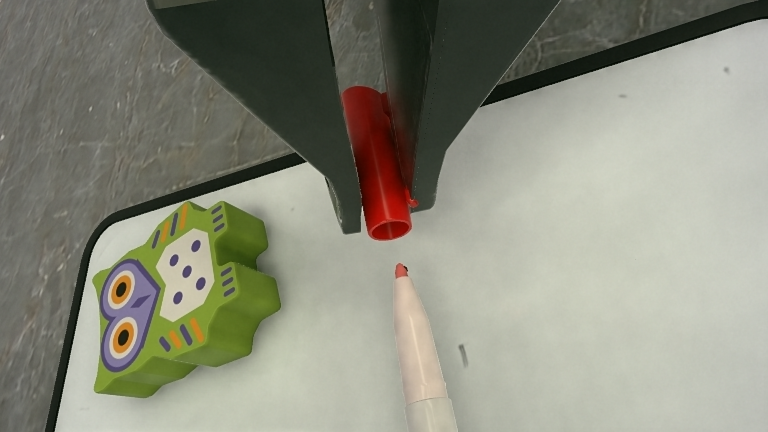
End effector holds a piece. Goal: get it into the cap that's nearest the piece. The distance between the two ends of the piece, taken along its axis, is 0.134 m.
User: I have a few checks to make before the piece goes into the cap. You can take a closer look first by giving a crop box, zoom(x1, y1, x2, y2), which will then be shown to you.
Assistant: zoom(320, 200, 510, 390)
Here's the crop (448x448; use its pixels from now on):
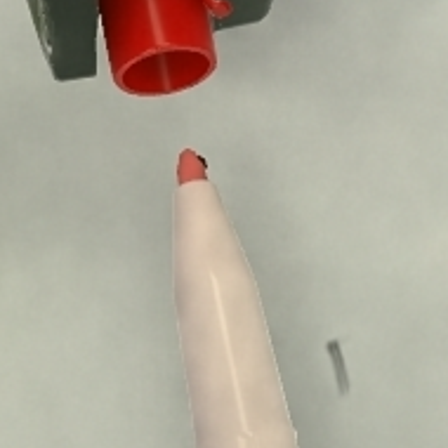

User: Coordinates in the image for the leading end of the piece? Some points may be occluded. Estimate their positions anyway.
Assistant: (187, 150)

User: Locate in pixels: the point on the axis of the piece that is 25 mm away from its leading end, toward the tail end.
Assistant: (236, 394)

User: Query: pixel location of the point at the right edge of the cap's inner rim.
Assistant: (210, 62)

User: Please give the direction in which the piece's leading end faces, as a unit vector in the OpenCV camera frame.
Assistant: [-0.17, -0.86, 0.49]

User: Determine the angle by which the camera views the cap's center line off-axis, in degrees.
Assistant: 64°

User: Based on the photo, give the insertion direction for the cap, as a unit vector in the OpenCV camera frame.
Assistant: [-0.18, -0.87, 0.47]

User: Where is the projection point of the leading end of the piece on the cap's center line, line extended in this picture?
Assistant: (177, 124)

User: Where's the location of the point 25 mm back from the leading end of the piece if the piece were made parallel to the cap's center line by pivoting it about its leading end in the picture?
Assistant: (239, 395)

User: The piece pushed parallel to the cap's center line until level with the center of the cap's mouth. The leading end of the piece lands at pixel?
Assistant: (176, 99)

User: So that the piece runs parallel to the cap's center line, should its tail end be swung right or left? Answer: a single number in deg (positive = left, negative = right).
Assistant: -1

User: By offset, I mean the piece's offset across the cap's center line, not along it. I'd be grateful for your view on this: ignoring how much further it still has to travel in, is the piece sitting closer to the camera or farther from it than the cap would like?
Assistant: farther

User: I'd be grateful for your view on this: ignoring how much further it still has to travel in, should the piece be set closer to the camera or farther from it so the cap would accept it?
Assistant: closer

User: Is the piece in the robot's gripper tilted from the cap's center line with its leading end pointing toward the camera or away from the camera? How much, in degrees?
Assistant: Away, 1°
